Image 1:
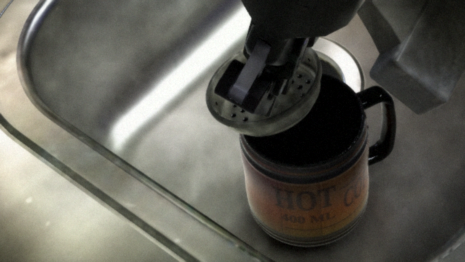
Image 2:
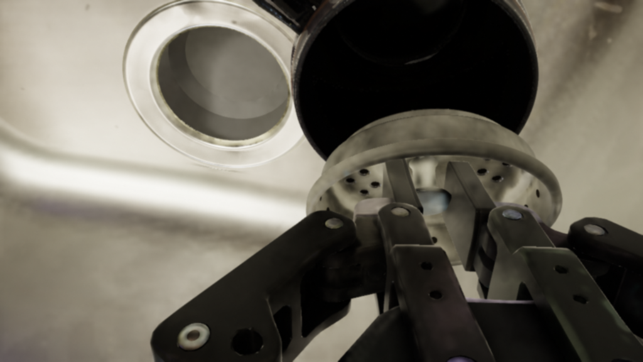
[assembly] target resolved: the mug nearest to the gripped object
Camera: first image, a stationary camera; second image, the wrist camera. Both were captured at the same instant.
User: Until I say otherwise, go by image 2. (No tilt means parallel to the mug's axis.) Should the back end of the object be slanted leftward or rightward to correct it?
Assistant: It should be slanted rightward.

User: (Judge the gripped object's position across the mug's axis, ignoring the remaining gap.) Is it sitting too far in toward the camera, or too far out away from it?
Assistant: Too far out away from it

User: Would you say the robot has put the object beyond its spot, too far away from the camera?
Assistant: Yes

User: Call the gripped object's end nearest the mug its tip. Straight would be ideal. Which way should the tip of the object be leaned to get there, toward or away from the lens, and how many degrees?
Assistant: Away from the lens, 17°

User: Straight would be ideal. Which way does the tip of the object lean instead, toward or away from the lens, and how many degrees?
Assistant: Toward the lens, 17°
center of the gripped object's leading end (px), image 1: (273, 104)
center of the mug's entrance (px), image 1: (302, 117)
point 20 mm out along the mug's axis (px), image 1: (300, 99)
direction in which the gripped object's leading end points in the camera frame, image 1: [0.35, 0.67, 0.65]
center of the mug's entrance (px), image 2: (413, 101)
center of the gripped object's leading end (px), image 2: (423, 163)
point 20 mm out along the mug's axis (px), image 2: (418, 134)
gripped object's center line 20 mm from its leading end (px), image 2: (427, 212)
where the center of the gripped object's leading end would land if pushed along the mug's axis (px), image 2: (420, 145)
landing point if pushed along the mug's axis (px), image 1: (274, 113)

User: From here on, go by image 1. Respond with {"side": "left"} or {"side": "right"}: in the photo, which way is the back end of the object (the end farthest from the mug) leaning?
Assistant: {"side": "left"}

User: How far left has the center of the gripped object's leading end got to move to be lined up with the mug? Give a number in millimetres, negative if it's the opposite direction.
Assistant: -19.2
